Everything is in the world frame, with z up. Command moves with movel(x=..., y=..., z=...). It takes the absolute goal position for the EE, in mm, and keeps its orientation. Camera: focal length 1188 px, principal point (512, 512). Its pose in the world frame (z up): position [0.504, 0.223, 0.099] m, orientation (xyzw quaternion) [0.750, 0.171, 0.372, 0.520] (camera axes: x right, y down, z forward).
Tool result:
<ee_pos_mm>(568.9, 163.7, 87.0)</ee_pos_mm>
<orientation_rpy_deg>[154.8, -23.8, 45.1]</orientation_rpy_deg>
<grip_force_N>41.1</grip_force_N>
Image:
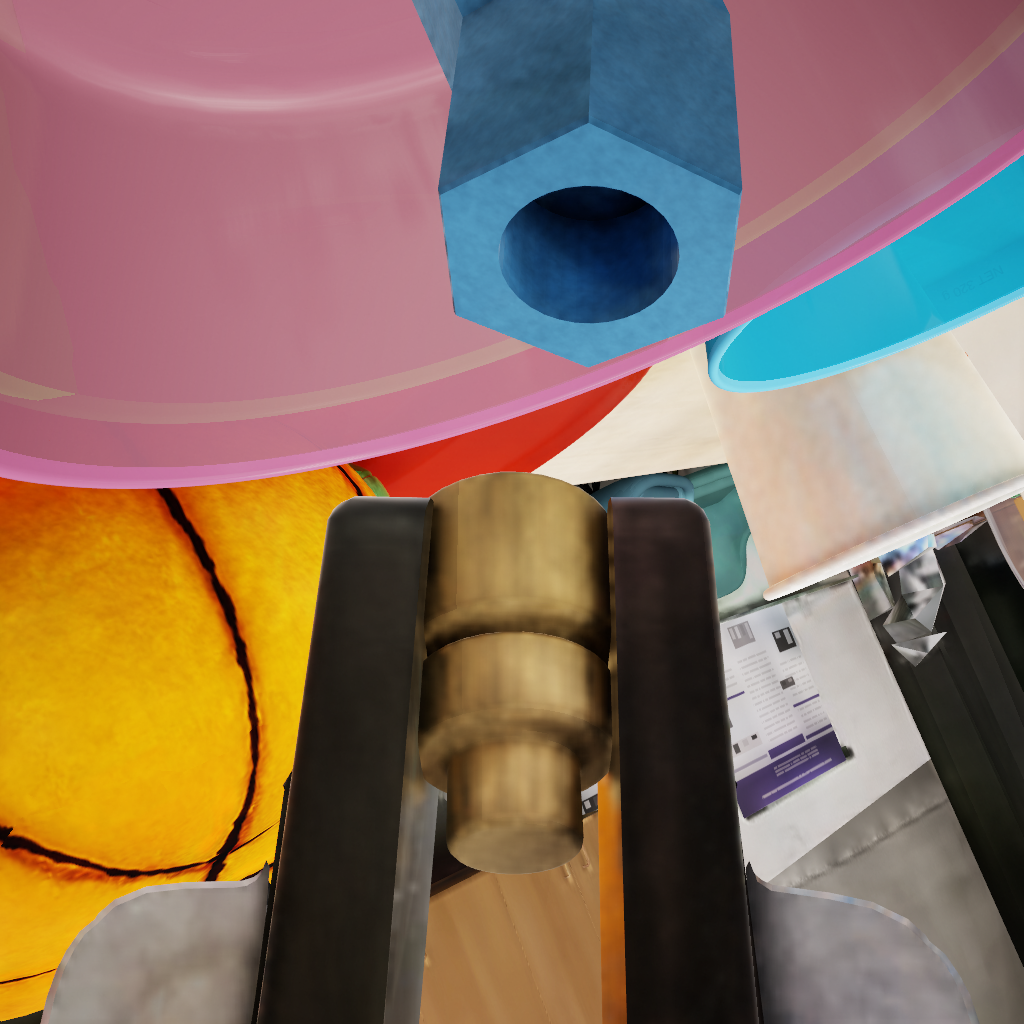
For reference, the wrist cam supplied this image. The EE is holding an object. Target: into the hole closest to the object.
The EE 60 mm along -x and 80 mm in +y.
movel(x=508.9, y=243.7, z=87.0)

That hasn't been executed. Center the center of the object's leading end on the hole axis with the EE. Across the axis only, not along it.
movel(x=573.5, y=164.9, z=90.1)
